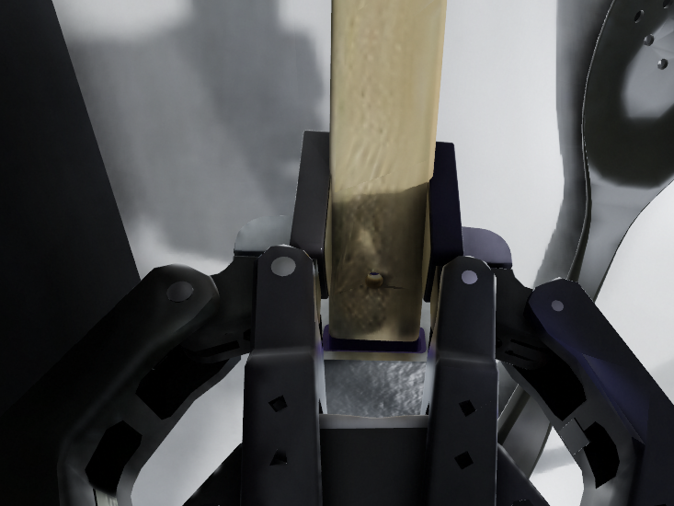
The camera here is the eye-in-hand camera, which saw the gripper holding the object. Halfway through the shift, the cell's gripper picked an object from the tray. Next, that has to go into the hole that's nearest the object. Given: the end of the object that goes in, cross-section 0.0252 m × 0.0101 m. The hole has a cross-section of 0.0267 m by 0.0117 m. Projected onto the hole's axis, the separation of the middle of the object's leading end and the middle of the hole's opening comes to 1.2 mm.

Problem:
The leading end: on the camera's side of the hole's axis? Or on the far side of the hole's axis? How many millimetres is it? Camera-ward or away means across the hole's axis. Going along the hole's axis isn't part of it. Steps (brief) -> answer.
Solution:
Leading end at (374, 334), hole at (374, 338)
Gap along the axis ≈ 1.2 mm
Pushed straight in, it lands at (374, 337)
Its miss has a component of 0.9 px away from the camera
Scale that way ≈ 2.11 px/mm
Offset = 0.9 / 2.11 = 0.4 mm
So: Far side, 0.4 mm
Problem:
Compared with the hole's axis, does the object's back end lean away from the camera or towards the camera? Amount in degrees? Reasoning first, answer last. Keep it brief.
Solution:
If it were straight, the object would be seen about 53° from end-on
It's seen about 61° from end-on
Its back end leans 61 - 53 = 8° away from the camera, so its leading end points towards the camera
So: Away, 8 deg
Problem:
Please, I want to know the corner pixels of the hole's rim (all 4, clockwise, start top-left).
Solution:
(329, 324), (419, 327), (422, 352), (325, 349)
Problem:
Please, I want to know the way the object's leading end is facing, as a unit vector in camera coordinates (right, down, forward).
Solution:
[-0.11, 0.89, 0.45]
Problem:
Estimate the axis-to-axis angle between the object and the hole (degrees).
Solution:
8 deg
